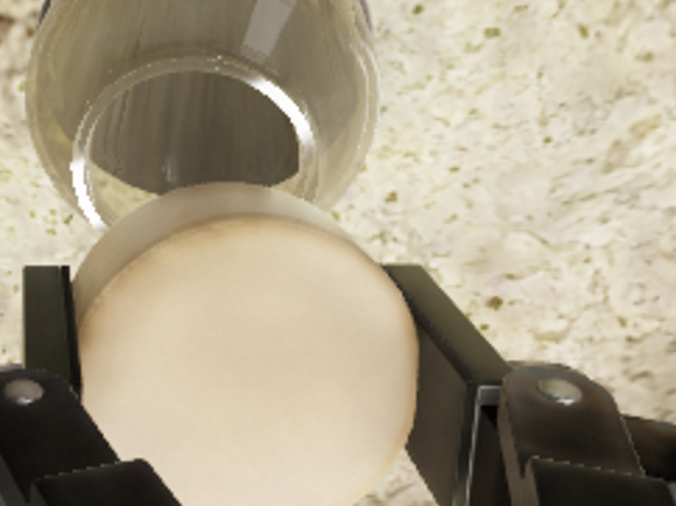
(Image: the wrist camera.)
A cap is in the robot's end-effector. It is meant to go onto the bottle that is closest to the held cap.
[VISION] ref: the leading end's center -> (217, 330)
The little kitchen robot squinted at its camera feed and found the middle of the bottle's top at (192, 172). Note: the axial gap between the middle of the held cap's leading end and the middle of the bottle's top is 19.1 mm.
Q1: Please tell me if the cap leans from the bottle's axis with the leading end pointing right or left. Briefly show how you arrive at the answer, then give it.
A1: Leading end at (217, 330)
20 mm back along its center line: (244, 387)
If it were straight, that would be at (216, 414)
The difference has a component of 26.2 px right
At about 7.27 px/mm, that's 26.2 / 7.27 = 3.6 mm
Its tail end leans asin(3.6 / 20) = 10° that way, so its leading end points left
=> left
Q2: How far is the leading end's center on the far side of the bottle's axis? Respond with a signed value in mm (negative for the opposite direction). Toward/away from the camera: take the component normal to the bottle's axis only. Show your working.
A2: Leading end at (217, 330), bottle at (192, 172)
Gap along the axis ≈ 19.1 mm
Pushed straight on, it lands at (218, 264)
Its miss has a component of 91.1 px to the far side
Scale that way ≈ 5.05 px/mm
Offset = 91.1 / 5.05 = 18.0 mm
=> 18.0
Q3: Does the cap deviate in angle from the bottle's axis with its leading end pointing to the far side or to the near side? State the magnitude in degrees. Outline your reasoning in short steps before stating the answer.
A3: Leading end at (217, 330)
20 mm back along its center line: (244, 387)
If it were straight, that would be at (216, 414)
The difference has a component of 25.5 px to the near side
At about 5.6 px/mm, that's 25.5 / 5.6 = 4.6 mm
Its tail end leans asin(4.6 / 20) = 13° that way, so its leading end points to the far side
=> far side, 13°
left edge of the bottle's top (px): (69, 167)
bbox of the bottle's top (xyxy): [71, 59, 320, 274]
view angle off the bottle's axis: 28°
